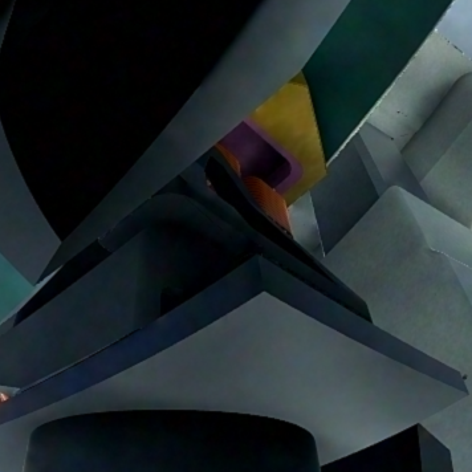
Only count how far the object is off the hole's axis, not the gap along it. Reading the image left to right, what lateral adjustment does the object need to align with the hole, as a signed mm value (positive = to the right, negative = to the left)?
+4.9 mm
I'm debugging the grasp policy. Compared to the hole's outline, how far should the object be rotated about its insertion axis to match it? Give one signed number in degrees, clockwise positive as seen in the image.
-2°
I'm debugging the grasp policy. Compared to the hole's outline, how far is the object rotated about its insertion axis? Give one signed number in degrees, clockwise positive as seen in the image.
2°
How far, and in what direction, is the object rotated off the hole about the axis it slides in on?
2 degrees clockwise
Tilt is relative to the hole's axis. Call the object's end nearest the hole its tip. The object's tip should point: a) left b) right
b
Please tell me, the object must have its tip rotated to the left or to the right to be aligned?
To the right.
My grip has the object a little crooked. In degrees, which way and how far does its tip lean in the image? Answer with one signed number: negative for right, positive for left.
4°
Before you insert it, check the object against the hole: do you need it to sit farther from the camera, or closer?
Farther
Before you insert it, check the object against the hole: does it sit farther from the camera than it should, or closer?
Closer
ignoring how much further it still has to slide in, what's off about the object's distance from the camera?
it's too close
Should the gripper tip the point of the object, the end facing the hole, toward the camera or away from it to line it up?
Away from it
